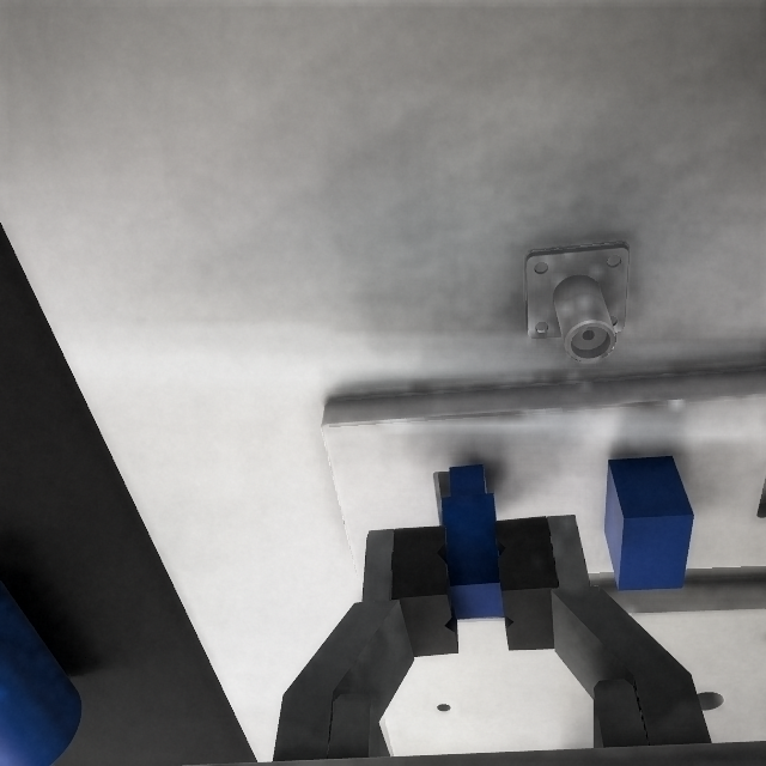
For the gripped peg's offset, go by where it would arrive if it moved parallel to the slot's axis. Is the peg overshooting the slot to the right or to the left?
right
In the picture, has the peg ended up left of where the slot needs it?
No
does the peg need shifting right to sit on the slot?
no
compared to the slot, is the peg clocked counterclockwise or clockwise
counterclockwise
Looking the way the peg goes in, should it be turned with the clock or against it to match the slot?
With it
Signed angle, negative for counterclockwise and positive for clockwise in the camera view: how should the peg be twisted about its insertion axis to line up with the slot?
2°
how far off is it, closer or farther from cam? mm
closer, 5 mm
